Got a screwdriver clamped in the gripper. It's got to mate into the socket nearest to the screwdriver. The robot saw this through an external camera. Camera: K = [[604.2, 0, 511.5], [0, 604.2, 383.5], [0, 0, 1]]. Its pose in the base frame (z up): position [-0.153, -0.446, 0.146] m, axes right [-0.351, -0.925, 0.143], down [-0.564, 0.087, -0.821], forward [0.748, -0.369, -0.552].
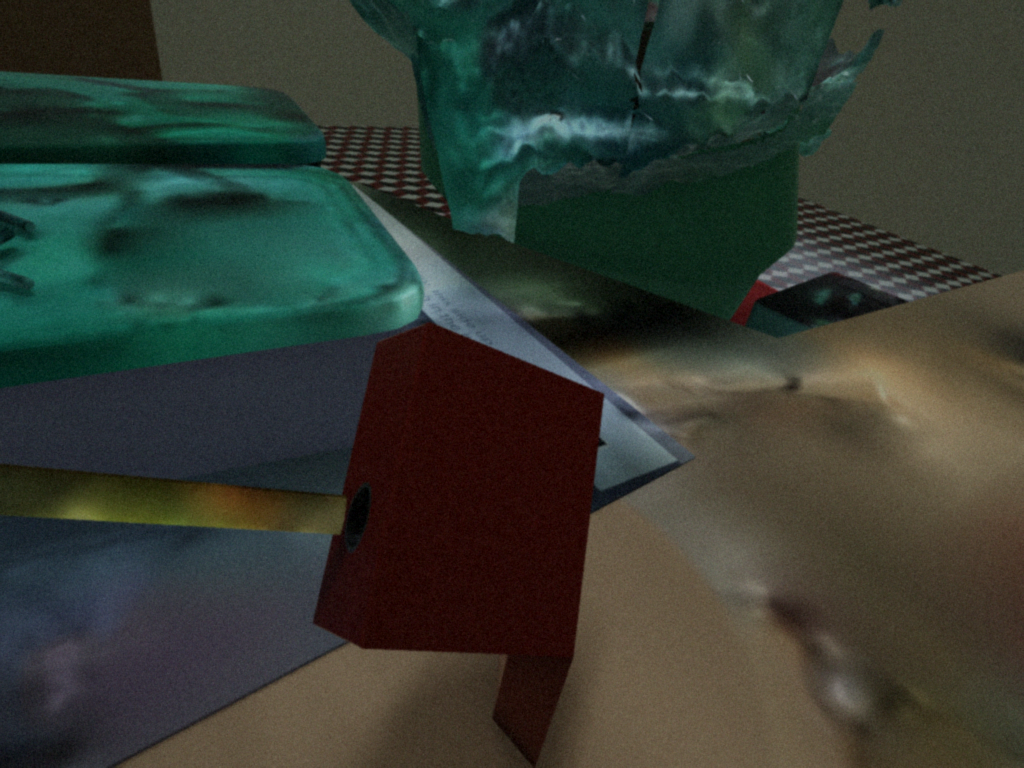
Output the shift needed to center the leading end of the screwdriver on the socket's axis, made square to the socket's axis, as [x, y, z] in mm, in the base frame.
[-0.3, -0.2, 0.3]
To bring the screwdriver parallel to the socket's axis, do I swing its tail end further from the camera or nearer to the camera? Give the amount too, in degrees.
Nearer, 3.2 degrees
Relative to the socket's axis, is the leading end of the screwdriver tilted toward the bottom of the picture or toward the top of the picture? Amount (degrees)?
Up, 4.9 degrees
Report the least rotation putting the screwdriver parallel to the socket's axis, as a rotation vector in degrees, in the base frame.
[6, 0, -1]
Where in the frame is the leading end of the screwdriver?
(344, 515)
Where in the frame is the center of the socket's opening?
(357, 516)
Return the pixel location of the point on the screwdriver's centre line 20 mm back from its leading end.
(216, 504)
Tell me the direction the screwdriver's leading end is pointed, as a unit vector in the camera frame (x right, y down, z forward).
[0.81, 0.20, 0.55]
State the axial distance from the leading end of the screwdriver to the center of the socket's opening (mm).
2.1 mm
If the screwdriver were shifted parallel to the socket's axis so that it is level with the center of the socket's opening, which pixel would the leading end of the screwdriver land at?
(356, 517)
